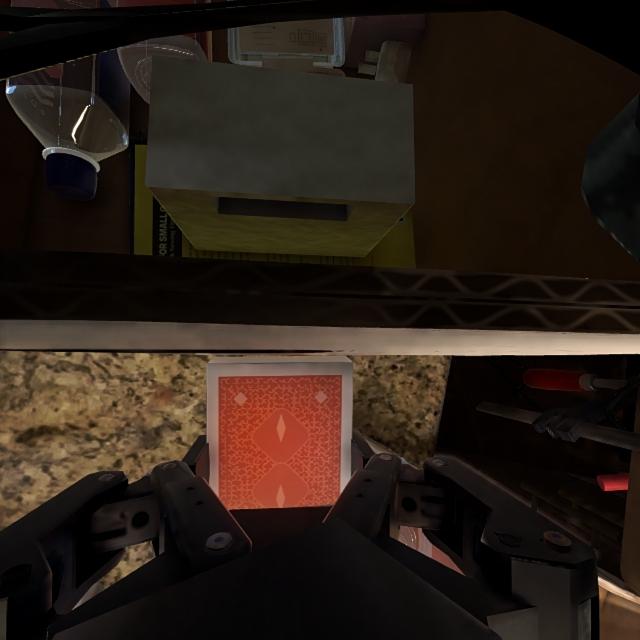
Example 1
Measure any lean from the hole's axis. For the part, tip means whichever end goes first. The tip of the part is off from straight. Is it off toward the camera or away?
toward

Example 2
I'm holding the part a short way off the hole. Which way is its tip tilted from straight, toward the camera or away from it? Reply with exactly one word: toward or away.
toward
